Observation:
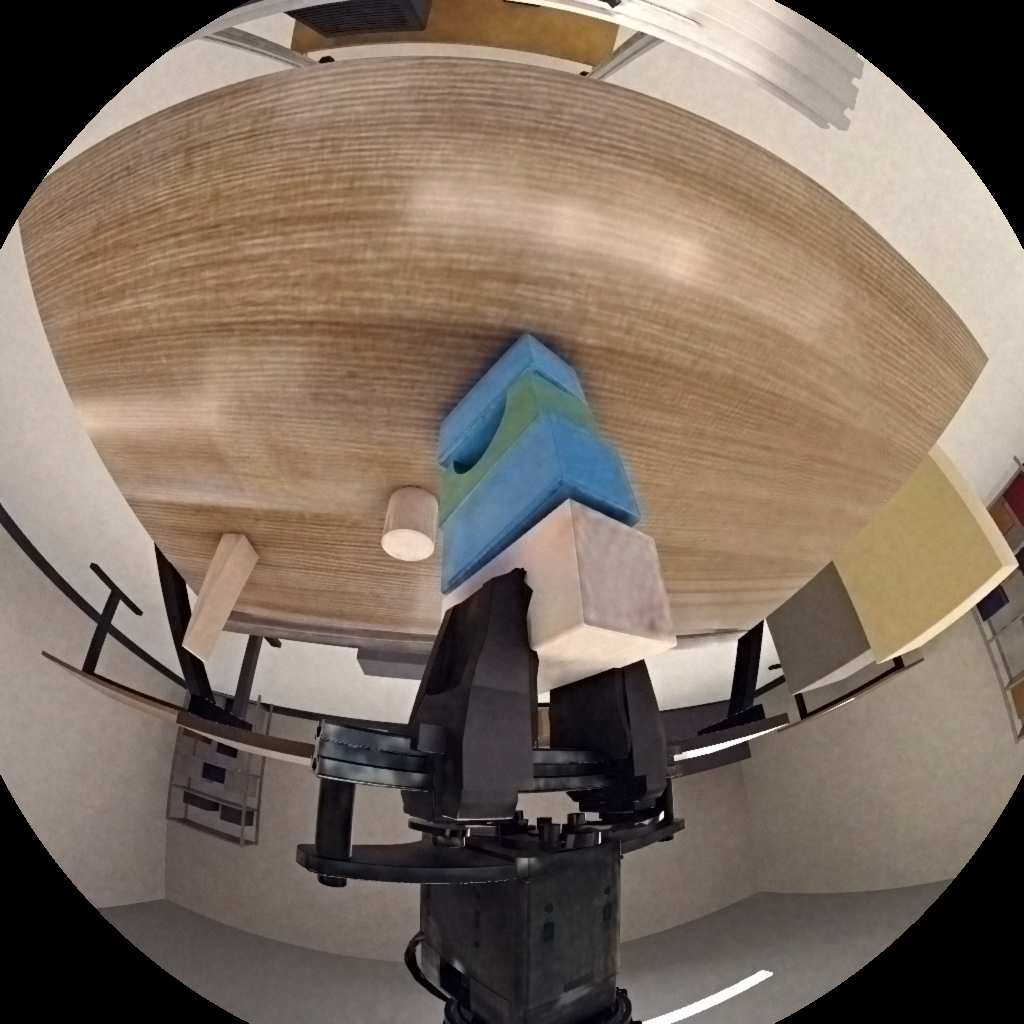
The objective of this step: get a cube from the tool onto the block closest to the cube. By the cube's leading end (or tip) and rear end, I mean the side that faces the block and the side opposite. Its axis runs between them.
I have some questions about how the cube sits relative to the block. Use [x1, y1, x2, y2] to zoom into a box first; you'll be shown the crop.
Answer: [410, 390, 730, 710]
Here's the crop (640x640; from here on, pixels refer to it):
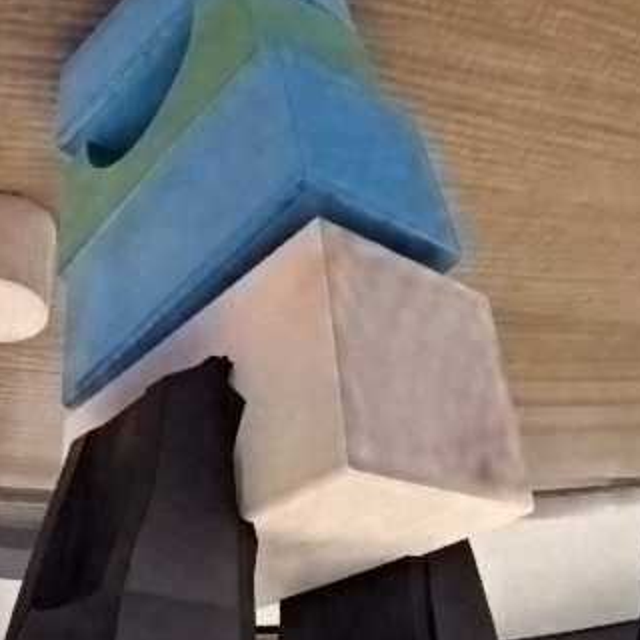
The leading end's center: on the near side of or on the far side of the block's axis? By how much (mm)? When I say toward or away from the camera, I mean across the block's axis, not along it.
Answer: near side, 1.6 mm
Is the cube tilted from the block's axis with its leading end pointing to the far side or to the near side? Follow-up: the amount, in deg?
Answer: near side, 2.4°
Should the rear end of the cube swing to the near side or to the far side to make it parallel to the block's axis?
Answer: near side
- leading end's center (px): (255, 365)
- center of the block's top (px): (244, 345)
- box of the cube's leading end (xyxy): [64, 209, 487, 458]
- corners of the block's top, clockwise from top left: (57, 408), (304, 174), (470, 262), (206, 450)
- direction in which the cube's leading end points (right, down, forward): [-0.01, -0.78, 0.62]
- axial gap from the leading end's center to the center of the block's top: 4.6 mm
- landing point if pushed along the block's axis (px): (252, 338)
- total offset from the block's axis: 2.1 mm
